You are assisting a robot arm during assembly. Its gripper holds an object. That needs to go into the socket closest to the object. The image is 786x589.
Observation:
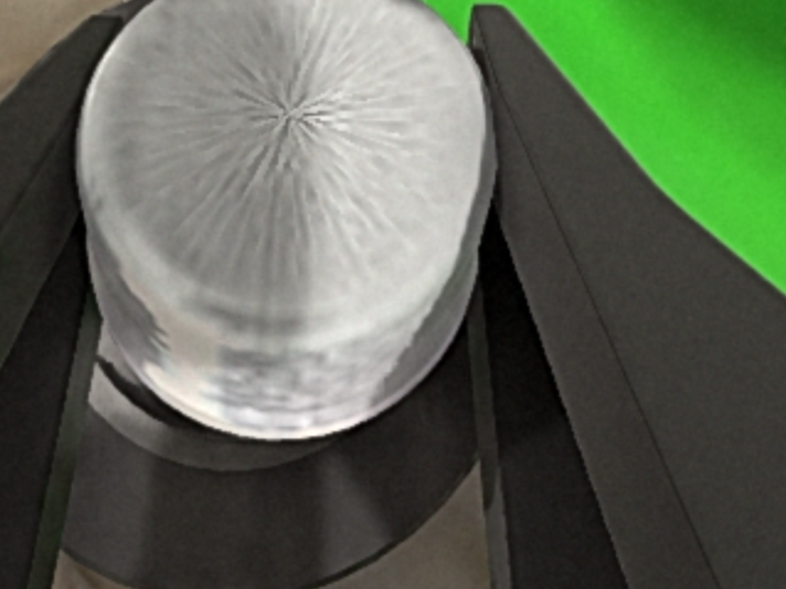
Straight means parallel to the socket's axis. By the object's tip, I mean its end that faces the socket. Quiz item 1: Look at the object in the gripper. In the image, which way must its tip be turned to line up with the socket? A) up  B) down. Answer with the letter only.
A
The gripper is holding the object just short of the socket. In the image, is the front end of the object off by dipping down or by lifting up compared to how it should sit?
down
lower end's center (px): [286, 226]
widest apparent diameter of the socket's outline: 368 px
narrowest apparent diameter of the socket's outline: 341 px
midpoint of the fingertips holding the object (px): [295, 61]
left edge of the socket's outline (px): [69, 239]
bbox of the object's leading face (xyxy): [90, 57, 477, 439]
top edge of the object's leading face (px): [291, 56]
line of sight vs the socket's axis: 12°
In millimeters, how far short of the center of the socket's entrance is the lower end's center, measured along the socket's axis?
Unclear from nearly end-on: roughly 14 to 27 mm. A side view would settle it.
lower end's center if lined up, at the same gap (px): [240, 190]
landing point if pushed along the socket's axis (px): [282, 274]
